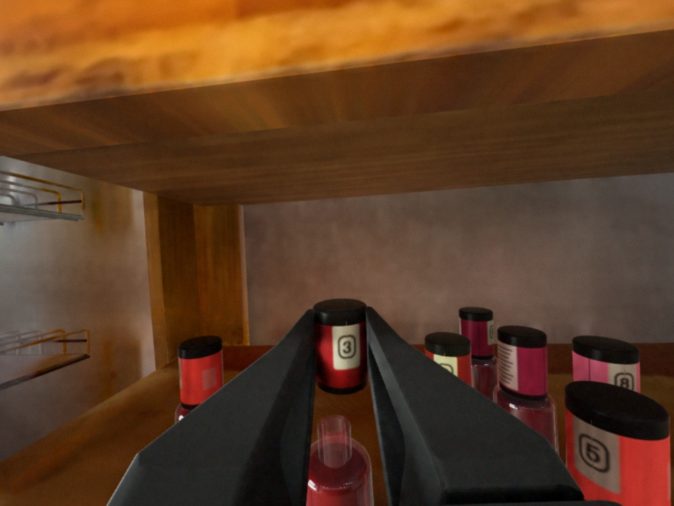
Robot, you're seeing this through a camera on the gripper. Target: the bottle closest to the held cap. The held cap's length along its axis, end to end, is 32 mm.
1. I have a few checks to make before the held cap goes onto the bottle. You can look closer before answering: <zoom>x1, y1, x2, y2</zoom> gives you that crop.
<zoom>230, 250, 420, 440</zoom>
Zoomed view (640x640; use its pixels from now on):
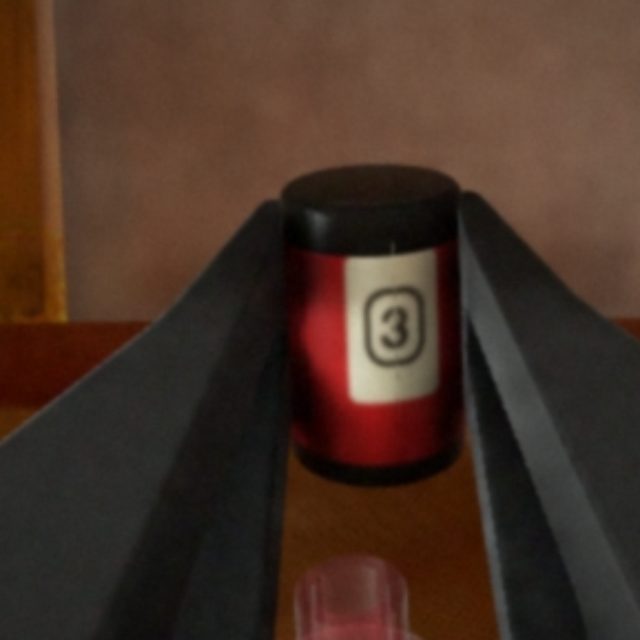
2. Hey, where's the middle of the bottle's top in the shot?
[350, 588]
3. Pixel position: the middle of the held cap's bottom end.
[378, 436]
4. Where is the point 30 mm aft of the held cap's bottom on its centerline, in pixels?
[370, 197]
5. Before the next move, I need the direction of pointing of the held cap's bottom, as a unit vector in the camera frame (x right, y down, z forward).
[0.03, 1.00, 0.06]
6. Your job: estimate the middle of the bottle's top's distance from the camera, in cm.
12.5 cm
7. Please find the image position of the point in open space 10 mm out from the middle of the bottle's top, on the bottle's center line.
[347, 503]
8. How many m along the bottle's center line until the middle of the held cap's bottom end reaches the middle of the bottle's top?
0.0144 m
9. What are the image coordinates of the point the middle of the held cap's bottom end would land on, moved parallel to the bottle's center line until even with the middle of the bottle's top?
[383, 552]
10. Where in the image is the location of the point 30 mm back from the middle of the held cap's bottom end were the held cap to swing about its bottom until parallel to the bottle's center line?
[368, 194]
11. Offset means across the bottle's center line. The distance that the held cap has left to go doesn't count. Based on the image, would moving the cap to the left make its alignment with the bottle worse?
No
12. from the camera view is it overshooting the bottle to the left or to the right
to the right
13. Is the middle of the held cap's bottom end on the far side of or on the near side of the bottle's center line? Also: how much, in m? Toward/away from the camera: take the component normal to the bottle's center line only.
Far side, 0.0067 m
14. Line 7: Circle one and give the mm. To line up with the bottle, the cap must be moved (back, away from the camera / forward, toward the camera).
Forward, toward the camera, 6.7 mm
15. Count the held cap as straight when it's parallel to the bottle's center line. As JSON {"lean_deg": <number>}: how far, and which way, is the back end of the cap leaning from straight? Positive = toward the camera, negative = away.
{"lean_deg": 3}
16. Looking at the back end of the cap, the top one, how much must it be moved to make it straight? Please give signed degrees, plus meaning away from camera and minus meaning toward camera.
+3°
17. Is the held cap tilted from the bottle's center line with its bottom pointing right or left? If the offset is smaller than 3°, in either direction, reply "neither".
neither
